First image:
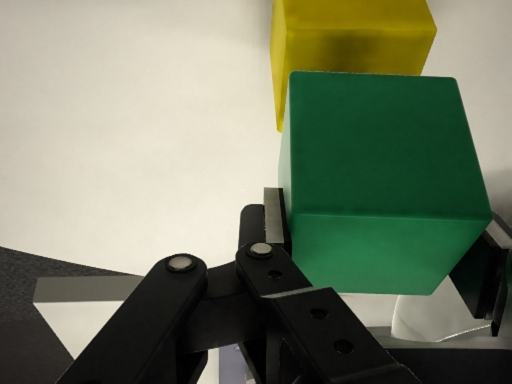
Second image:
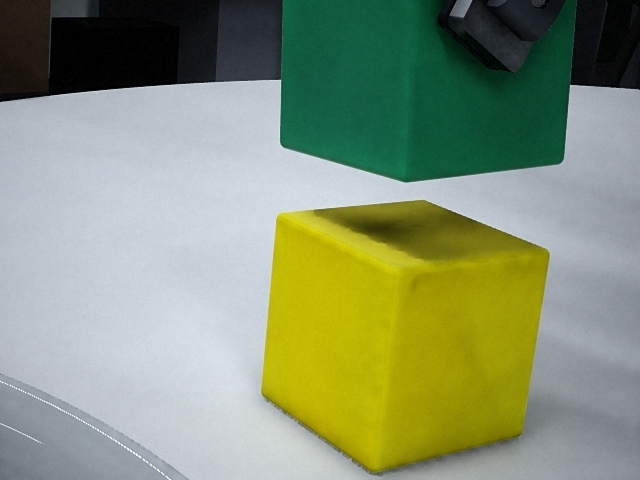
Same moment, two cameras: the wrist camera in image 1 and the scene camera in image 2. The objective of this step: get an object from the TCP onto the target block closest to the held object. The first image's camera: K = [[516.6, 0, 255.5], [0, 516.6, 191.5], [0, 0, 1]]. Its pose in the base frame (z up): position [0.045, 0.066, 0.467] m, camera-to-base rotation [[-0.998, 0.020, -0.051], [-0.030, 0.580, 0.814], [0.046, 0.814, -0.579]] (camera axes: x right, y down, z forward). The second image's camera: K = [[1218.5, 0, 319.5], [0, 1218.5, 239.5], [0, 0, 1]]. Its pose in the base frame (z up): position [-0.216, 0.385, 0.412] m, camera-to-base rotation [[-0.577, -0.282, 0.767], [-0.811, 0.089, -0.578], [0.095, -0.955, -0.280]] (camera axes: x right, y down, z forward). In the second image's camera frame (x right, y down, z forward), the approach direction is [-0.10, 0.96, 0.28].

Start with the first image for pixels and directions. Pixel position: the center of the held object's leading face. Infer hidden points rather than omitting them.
[357, 126]
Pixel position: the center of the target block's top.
[350, 87]
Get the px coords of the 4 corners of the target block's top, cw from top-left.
[286, 29], [440, 29], [400, 133], [276, 135]
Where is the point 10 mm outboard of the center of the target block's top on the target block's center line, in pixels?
[354, 108]
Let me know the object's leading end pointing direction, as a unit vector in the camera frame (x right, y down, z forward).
[0.02, -0.83, 0.55]
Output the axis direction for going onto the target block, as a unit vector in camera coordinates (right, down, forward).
[-0.05, -0.81, 0.58]
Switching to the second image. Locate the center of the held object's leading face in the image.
[419, 156]
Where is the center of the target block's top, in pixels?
[411, 229]
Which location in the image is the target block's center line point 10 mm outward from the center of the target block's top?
[416, 190]
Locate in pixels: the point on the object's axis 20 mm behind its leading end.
[423, 74]
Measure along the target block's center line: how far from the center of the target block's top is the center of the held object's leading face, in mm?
18.3 mm
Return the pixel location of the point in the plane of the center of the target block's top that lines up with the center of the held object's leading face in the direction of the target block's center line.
[410, 229]
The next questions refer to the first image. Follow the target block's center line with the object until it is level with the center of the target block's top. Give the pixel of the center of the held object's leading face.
[348, 88]
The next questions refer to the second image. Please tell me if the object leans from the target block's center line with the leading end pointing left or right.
right
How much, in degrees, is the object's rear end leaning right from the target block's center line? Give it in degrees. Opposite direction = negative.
-4
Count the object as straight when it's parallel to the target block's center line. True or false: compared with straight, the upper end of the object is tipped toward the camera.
False
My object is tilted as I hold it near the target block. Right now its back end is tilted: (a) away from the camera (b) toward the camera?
a
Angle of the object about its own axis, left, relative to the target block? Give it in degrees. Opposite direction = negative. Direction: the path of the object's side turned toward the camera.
0
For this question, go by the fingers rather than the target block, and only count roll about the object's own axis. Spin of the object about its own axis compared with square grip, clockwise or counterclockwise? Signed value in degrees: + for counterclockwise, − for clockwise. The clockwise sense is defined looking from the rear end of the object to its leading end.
-1
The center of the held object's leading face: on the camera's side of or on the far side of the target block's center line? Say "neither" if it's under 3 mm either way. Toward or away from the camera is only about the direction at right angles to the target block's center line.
neither
